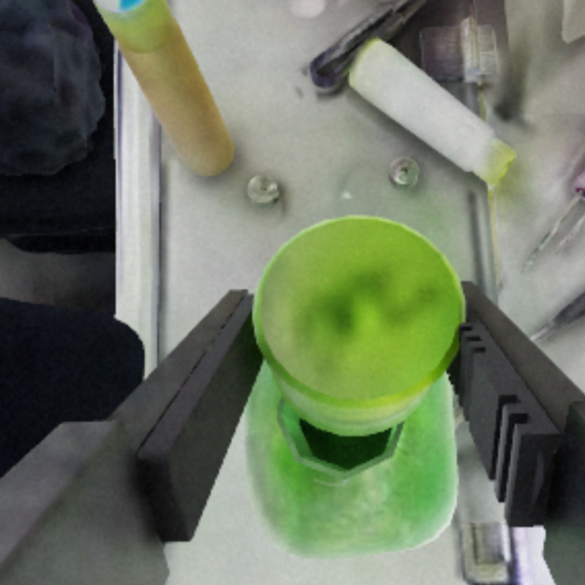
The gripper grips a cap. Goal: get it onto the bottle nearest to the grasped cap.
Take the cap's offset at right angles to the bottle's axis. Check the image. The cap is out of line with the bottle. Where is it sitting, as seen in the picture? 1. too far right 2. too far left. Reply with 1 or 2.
1

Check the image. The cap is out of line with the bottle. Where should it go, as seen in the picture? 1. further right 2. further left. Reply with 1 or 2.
2

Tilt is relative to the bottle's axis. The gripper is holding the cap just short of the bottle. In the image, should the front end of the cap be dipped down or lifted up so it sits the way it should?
up

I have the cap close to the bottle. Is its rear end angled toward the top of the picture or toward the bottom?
Top

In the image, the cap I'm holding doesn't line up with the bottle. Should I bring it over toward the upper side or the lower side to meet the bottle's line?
lower
